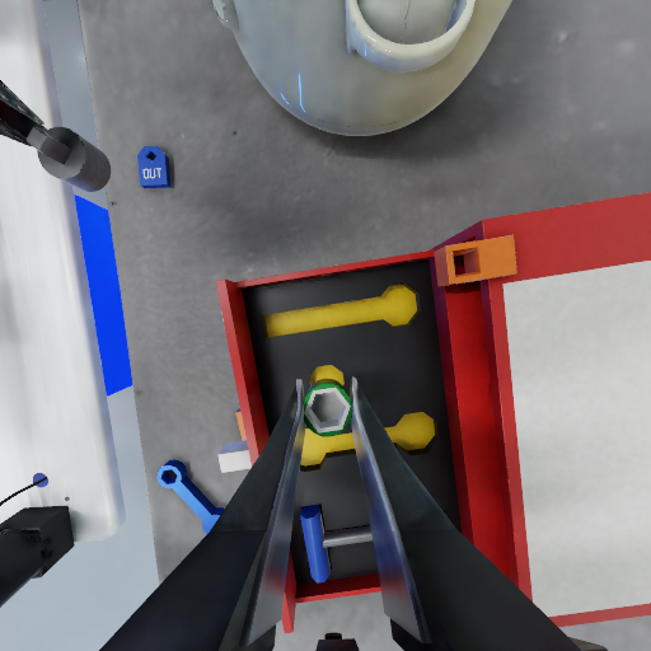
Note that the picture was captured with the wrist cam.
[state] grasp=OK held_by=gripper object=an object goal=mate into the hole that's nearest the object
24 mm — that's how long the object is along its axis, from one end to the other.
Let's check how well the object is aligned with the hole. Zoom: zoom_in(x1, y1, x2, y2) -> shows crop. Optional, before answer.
zoom_in(250, 320, 400, 470)
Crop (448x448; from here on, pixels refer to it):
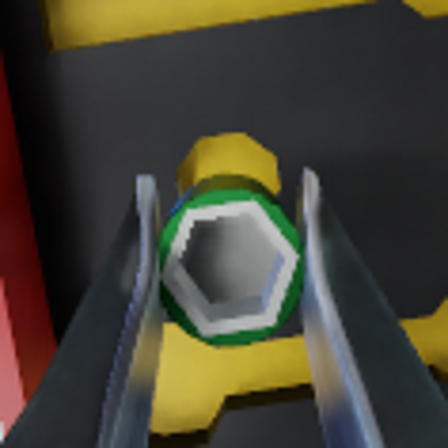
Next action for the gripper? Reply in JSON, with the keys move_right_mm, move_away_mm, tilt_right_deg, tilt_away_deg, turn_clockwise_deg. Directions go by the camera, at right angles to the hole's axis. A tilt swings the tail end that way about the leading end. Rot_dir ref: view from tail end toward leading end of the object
{"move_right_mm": 0.0, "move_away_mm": 3.7, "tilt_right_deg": 0, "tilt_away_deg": 13, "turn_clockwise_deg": 0}
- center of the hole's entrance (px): (228, 184)
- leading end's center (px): (228, 235)
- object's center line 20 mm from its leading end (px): (229, 260)
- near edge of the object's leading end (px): (228, 172)
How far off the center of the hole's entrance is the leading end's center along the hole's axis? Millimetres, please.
Hard to tell from this far: probably 34 to 51 mm. A closer look would settle it.
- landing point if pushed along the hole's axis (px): (228, 169)
